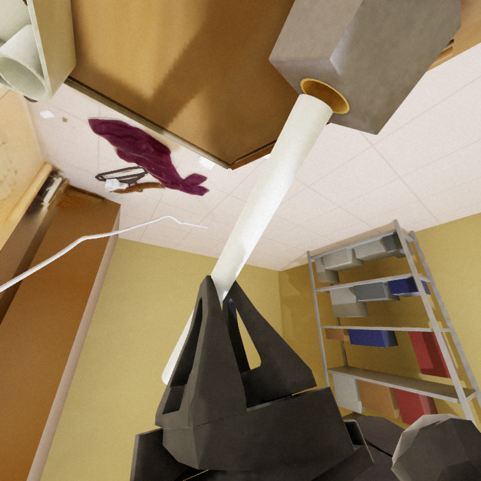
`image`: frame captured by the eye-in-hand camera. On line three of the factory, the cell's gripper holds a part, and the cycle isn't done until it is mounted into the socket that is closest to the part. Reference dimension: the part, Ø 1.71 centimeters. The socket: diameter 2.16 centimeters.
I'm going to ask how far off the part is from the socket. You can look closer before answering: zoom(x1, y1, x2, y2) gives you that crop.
zoom(230, 50, 420, 240)
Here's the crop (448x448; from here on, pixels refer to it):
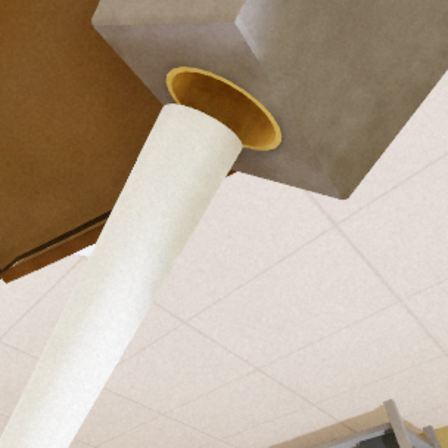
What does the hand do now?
Swing the part's tail end 3° left, pivoting on its leading end. Shift the part 0.4 cm toward the camera. Then slide it straight in.
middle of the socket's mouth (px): (222, 111)
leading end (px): (201, 129)
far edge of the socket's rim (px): (210, 129)
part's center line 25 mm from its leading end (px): (133, 257)
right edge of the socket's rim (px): (272, 143)
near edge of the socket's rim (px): (236, 89)
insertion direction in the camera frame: [0.47, -0.77, -0.42]
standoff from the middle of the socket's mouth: 0.3 cm
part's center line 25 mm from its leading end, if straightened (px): (127, 253)
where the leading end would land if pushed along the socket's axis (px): (210, 114)
